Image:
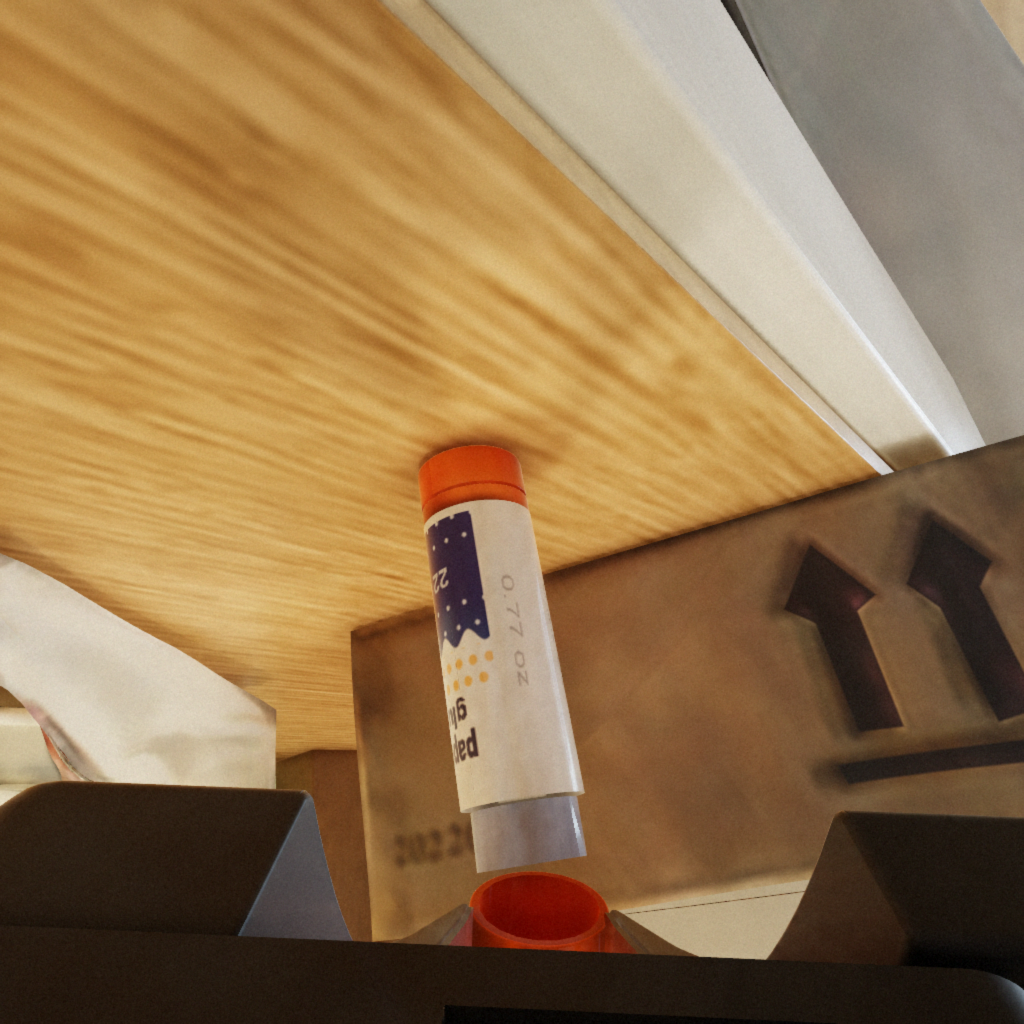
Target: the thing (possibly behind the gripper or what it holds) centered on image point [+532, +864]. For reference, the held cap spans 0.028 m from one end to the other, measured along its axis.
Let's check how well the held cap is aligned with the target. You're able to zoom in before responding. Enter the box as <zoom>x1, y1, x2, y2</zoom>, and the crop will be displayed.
<zoom>430, 800, 630, 1000</zoom>
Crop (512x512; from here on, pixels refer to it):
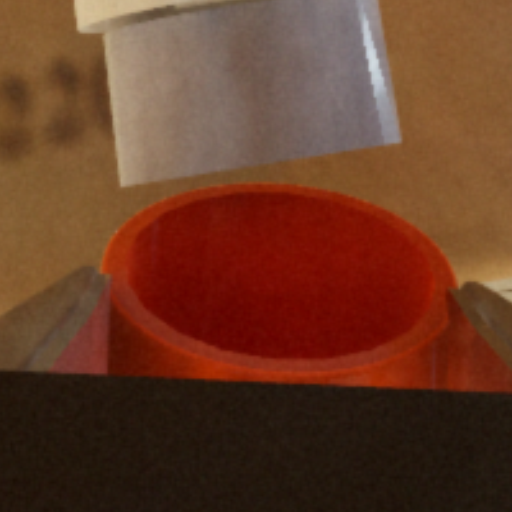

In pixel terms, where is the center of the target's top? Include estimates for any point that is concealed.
(261, 164)

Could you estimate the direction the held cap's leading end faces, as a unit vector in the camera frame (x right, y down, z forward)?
[0.05, -1.00, -0.02]

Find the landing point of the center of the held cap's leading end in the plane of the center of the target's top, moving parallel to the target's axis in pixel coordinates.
(264, 164)

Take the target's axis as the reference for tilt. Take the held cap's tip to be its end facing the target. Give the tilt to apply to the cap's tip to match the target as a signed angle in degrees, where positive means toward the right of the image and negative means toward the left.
-11°

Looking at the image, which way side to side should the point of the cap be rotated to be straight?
Left

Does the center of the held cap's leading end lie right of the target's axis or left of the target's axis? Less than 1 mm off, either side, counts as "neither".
neither

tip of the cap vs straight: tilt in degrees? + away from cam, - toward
-27°

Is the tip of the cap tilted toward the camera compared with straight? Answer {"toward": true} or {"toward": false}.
{"toward": true}
